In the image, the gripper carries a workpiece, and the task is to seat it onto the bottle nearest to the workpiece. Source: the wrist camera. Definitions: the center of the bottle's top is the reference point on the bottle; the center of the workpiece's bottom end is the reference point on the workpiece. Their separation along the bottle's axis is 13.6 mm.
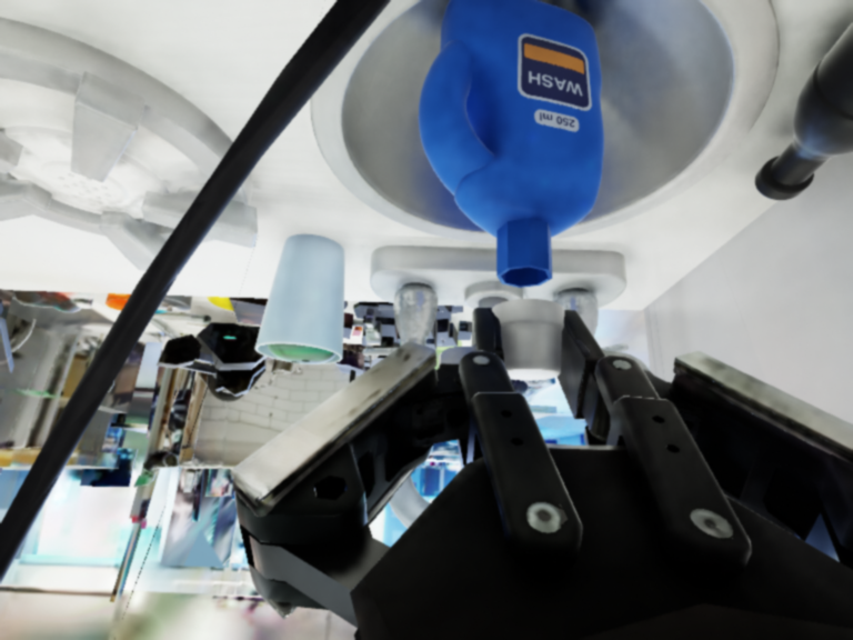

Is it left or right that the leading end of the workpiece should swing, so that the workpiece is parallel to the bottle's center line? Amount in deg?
0°

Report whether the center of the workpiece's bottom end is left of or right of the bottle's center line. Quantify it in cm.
0.06 cm right

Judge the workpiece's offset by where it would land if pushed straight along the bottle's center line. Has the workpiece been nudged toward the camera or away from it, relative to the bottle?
Toward it

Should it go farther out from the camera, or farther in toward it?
Farther out from the camera, 1.6 mm.
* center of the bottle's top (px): (524, 277)
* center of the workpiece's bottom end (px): (526, 310)
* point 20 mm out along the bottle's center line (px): (525, 329)
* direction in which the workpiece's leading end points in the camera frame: [0.05, -0.95, 0.31]
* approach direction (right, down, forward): [0.05, -0.95, 0.32]
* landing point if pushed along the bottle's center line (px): (526, 275)
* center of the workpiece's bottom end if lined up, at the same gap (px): (525, 312)
